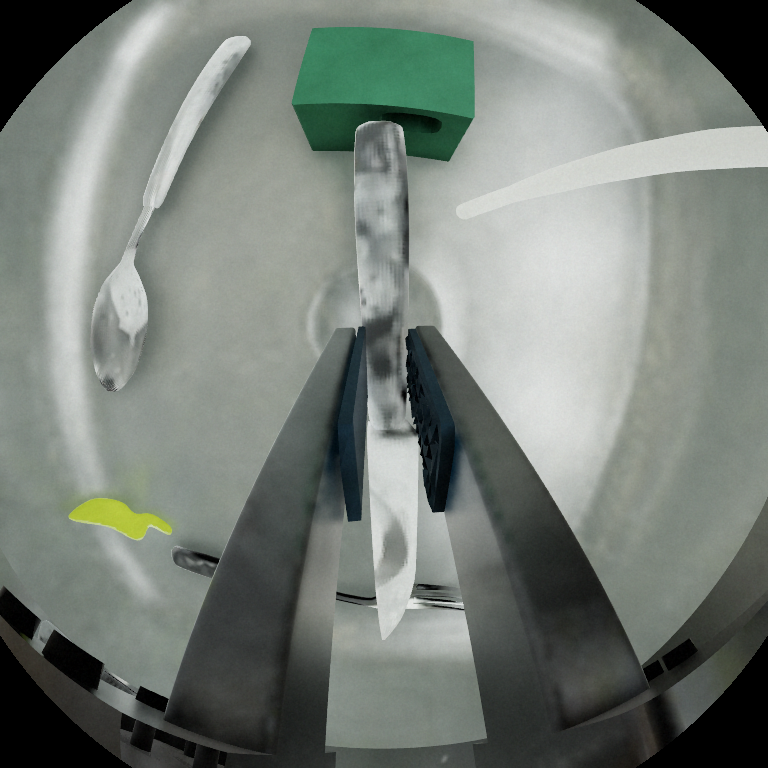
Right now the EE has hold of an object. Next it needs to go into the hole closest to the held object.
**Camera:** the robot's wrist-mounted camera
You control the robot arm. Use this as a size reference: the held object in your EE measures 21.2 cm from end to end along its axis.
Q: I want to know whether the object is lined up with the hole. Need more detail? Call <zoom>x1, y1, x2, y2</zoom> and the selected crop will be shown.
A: <zoom>320, 50, 570, 300</zoom>
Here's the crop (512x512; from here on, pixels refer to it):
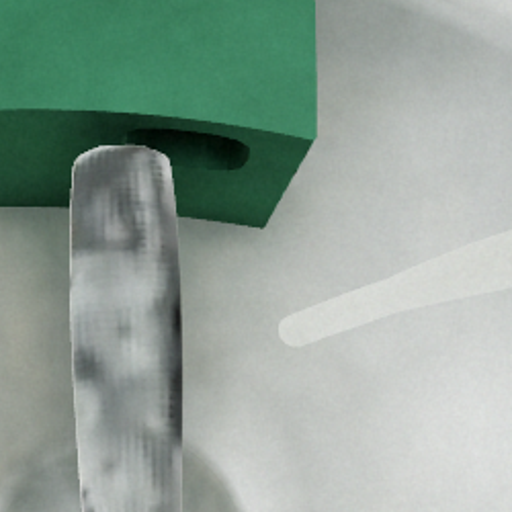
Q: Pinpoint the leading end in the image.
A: (121, 151)
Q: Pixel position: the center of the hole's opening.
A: (185, 149)
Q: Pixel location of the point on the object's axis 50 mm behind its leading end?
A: (129, 434)
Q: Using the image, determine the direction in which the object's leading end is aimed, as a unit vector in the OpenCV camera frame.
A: [-0.02, -0.98, -0.19]
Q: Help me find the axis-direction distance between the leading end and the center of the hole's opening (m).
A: 0.0031 m
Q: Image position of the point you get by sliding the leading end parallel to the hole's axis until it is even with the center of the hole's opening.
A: (123, 137)
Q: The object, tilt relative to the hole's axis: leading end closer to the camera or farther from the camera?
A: Farther
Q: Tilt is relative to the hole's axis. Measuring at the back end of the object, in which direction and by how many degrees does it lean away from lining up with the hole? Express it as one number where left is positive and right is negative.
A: -6.4°
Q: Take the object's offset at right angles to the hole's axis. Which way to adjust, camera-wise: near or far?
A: Far.
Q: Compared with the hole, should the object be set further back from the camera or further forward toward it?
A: Further back
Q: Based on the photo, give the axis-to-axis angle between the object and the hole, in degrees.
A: 7.6 deg
